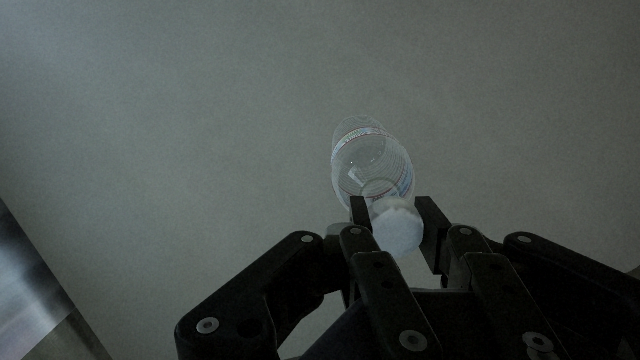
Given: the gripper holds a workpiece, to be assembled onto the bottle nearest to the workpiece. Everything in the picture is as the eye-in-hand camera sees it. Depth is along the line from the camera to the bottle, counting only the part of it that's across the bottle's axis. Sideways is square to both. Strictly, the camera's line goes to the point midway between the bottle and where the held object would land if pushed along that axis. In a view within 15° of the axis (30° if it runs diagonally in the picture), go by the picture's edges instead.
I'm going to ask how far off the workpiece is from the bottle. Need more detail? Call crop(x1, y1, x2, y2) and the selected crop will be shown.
crop(320, 120, 460, 260)
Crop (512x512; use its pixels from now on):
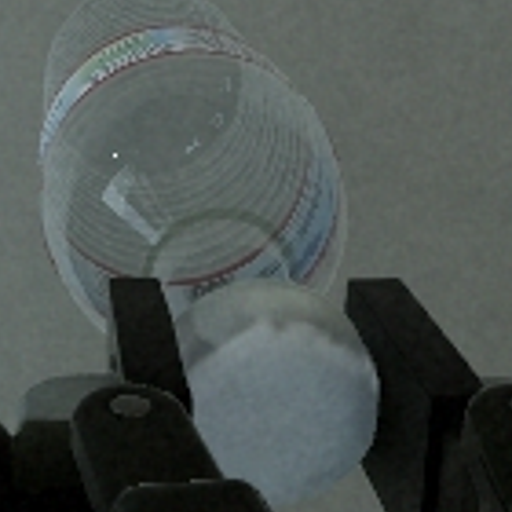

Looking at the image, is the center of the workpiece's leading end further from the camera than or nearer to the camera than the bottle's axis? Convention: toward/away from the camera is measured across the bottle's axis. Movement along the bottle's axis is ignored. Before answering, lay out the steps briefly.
Leading end at (257, 374), bottle at (228, 306)
Gap along the axis ≈ 39.1 mm
Pushed straight on, it lands at (217, 270)
Its miss has a component of 37.4 px nearer to the camera
Scale that way ≈ 5.56 px/mm
Offset = 37.4 / 5.56 = 6.7 mm
Answer: Nearer

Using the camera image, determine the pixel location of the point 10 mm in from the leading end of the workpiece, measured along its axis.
(272, 410)

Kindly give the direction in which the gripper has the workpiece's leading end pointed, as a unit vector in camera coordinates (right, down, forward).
[0.02, -0.33, 0.94]

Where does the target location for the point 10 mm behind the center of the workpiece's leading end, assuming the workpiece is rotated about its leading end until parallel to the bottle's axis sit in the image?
(270, 409)

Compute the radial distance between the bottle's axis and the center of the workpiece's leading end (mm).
6.7 mm
